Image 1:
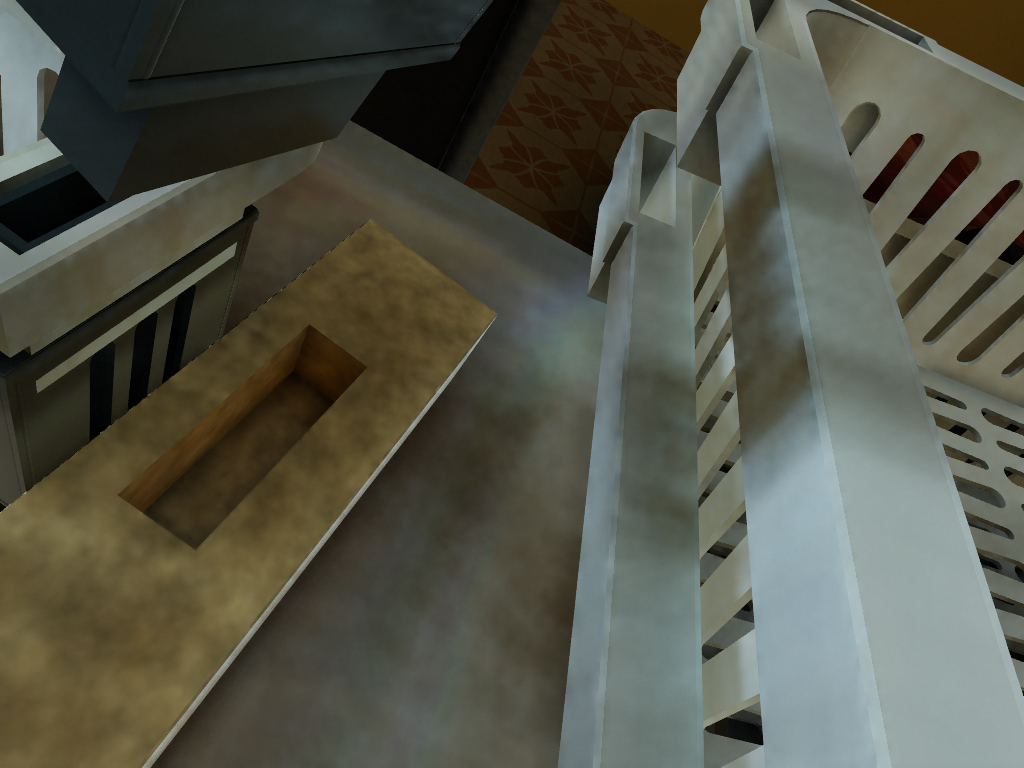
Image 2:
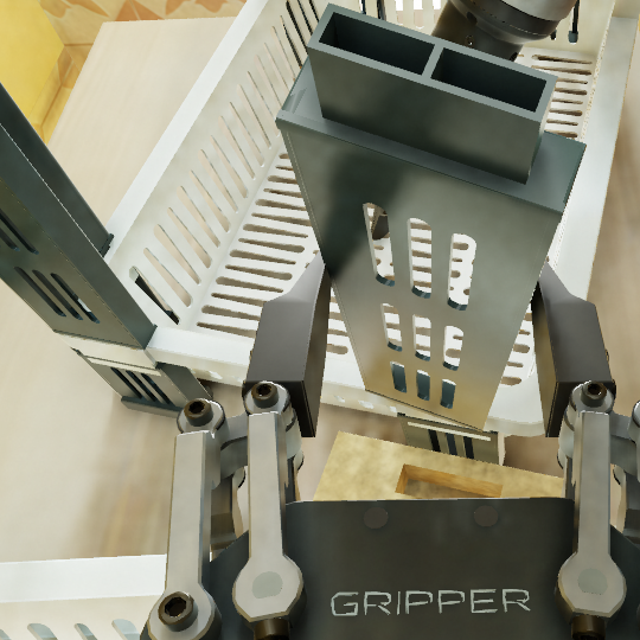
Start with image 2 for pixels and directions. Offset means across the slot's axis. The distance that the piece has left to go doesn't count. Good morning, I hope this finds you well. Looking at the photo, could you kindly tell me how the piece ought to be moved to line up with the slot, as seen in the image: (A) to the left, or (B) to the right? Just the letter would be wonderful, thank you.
B
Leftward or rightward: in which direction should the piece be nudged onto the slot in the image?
Rightward
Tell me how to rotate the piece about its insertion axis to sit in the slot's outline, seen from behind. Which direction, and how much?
Counterclockwise, 5 degrees
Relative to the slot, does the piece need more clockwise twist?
No.
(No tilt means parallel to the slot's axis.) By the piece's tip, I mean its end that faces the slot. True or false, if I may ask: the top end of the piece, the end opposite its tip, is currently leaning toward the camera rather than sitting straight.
True
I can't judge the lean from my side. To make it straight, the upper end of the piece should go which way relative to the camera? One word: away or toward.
away
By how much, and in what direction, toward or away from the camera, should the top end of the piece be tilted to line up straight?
16° away from the camera
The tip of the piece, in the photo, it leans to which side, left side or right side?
left
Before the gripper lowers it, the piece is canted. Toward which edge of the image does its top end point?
Right
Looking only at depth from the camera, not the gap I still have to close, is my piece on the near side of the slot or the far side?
It's on the far side.
